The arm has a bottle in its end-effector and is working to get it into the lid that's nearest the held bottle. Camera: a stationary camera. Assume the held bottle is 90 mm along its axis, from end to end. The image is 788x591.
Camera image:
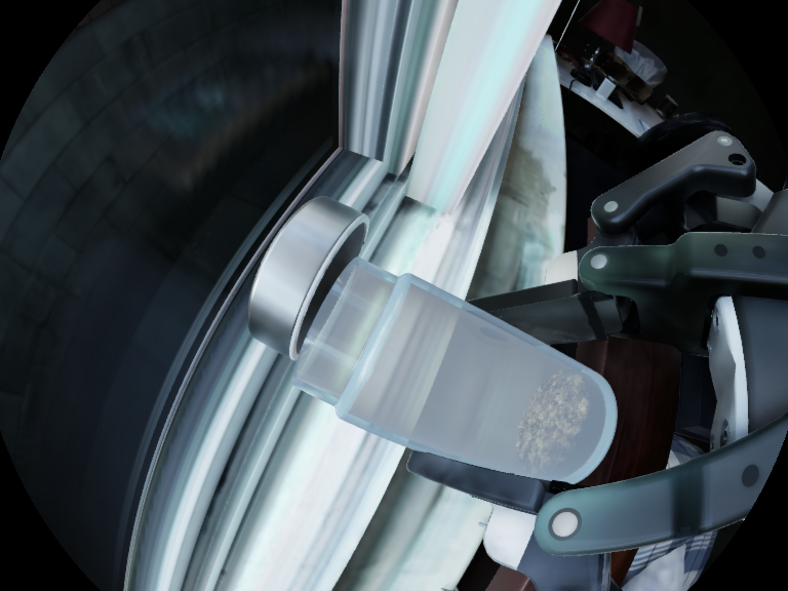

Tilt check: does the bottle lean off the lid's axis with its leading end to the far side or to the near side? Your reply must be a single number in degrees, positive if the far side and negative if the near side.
0.8

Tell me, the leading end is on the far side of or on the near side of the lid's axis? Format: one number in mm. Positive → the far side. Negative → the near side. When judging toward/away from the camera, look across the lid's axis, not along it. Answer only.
-1.5

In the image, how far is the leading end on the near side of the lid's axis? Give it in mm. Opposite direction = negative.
1.5
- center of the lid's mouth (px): [332, 289]
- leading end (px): [326, 321]
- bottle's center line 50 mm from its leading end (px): [487, 395]
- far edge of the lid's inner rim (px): [339, 296]
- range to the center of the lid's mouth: 7.9 cm
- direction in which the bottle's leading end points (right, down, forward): [-0.90, -0.44, -0.03]
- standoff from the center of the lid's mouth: 2.8 mm
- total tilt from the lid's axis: 0.9 degrees
